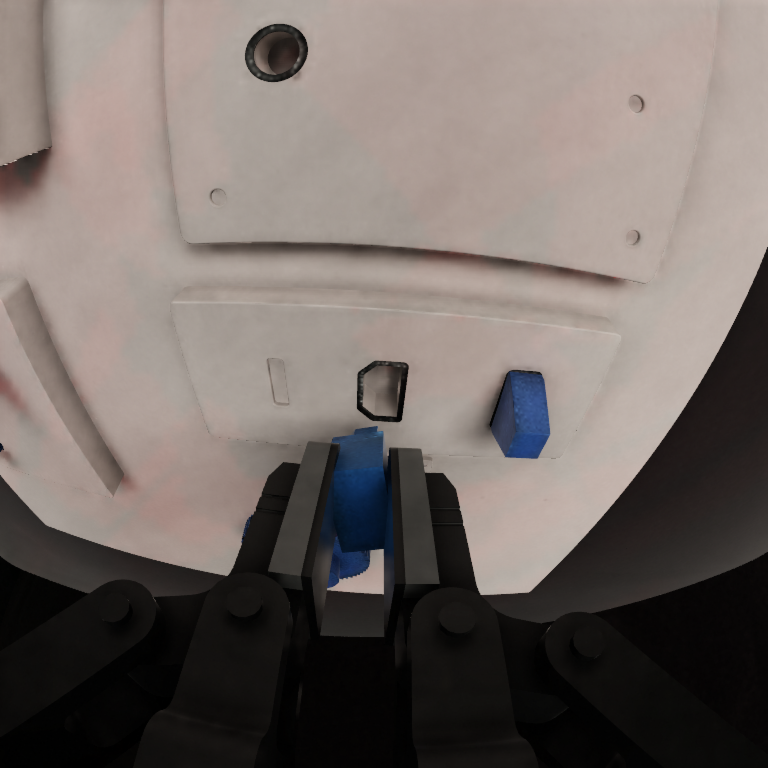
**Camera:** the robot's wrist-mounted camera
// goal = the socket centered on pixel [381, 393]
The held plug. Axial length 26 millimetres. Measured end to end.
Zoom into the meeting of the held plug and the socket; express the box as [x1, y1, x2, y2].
[210, 320, 510, 620]
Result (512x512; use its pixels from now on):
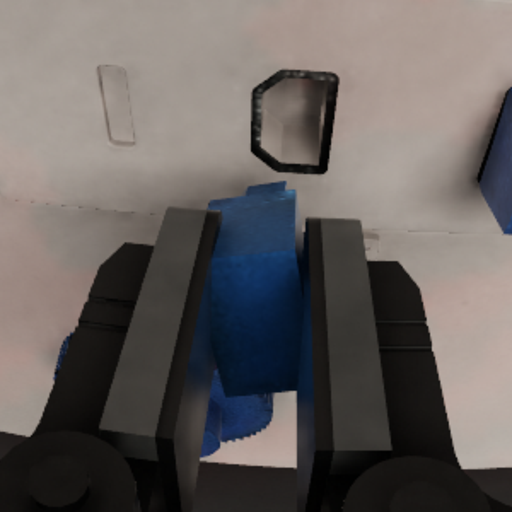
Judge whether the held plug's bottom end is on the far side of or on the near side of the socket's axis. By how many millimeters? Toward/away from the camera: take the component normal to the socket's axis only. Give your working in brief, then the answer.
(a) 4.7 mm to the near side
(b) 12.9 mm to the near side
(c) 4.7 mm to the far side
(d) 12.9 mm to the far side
Leading end at (268, 233), socket at (292, 124)
Gap along the axis ≈ 11.4 mm
Pushed straight in, it lands at (272, 180)
Its miss has a component of 56.8 px to the far side
Scale that way ≈ 4.39 px/mm
Offset = 56.8 / 4.39 = 12.9 mm
Answer: d
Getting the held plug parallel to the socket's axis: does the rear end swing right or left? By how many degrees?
0°
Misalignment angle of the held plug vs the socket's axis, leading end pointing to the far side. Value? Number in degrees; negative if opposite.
25
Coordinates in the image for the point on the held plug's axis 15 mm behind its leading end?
(263, 281)
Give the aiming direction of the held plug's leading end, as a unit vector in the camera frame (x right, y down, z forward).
[0.00, -0.28, 0.96]
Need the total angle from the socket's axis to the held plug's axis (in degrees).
25°
